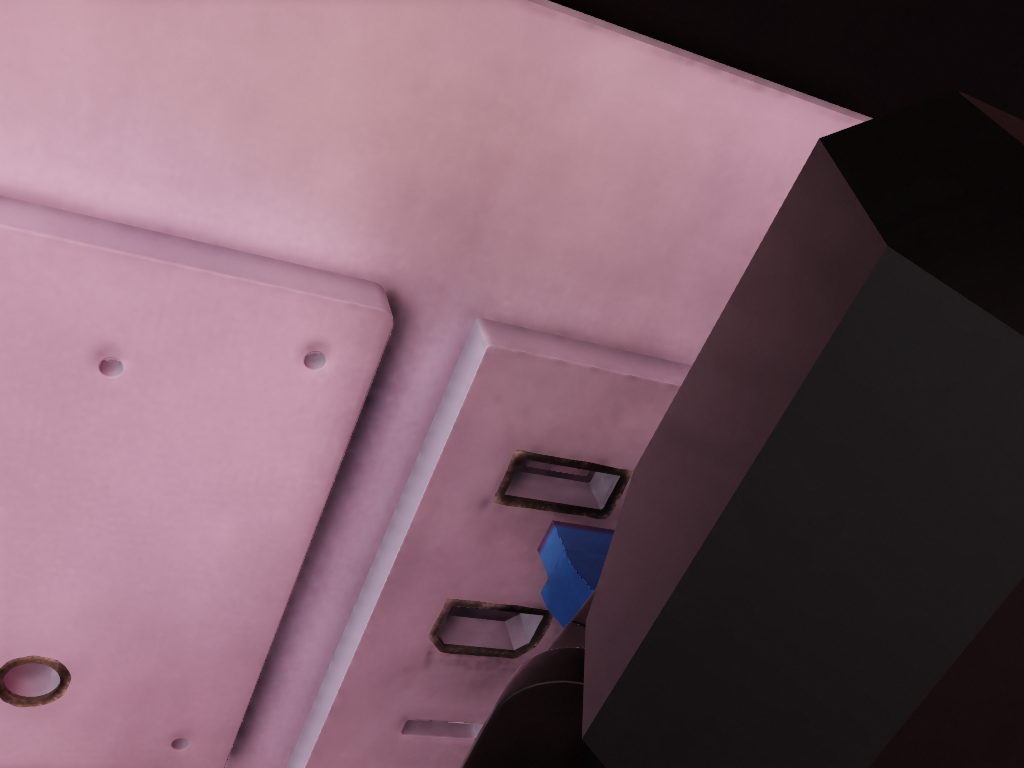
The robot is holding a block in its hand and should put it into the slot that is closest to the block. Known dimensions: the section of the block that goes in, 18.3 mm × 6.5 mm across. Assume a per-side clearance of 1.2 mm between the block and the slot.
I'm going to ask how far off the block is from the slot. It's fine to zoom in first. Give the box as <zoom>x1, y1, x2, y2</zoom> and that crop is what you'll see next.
<zoom>450, 390, 690, 630</zoom>
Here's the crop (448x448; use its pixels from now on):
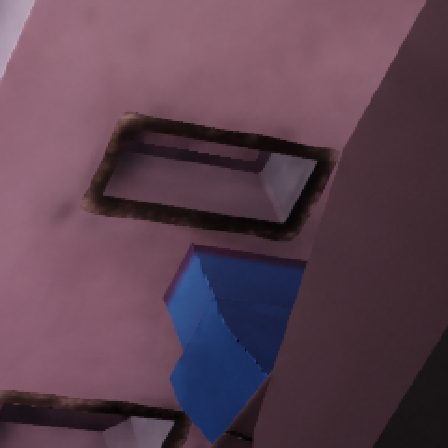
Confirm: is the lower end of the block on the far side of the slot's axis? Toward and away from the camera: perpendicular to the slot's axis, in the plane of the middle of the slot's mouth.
no
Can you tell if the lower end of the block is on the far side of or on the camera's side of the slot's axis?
camera's side
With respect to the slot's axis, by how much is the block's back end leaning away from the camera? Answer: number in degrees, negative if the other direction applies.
0
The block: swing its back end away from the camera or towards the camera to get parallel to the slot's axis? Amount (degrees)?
0°
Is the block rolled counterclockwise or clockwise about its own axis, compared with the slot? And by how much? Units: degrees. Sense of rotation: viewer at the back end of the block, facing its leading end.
1° clockwise
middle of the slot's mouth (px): [212, 179]
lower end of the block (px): [266, 284]
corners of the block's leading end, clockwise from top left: [191, 243], [368, 271], [337, 323], [162, 298]
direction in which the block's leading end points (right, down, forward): [-0.25, -0.56, 0.79]
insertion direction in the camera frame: [-0.25, -0.56, 0.79]
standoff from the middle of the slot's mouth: 17.4 mm
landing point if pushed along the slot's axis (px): [211, 163]
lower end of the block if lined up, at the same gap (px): [267, 301]
